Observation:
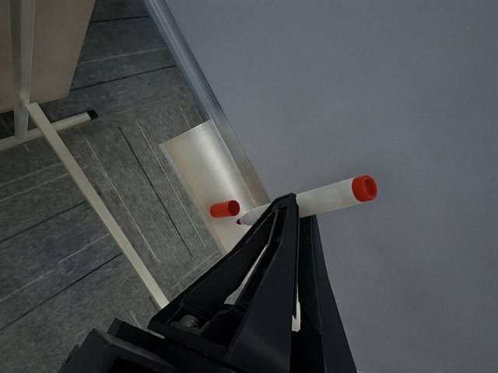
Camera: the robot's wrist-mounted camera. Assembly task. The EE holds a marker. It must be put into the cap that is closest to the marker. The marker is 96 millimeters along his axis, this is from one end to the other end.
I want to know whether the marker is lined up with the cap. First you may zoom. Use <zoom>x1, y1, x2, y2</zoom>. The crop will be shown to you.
<zoom>190, 170, 290, 270</zoom>
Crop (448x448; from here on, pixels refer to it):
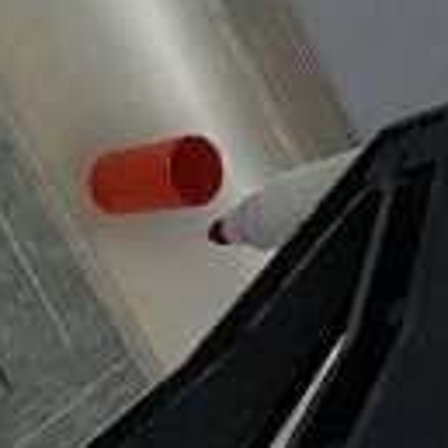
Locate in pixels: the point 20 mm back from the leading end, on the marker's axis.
[290, 213]
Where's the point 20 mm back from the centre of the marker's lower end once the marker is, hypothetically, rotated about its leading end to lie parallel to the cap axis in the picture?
[298, 228]
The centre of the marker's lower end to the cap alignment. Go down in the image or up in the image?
up
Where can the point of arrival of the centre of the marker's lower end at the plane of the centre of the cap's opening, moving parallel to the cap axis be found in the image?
[206, 235]
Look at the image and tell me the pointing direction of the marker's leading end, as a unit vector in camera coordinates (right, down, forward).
[-0.56, 0.24, 0.79]
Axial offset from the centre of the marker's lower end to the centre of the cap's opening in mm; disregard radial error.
1.1 mm
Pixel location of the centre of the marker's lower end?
[210, 235]
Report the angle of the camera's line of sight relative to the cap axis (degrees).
35°
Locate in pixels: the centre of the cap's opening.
[195, 170]
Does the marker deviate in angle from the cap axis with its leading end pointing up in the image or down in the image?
down
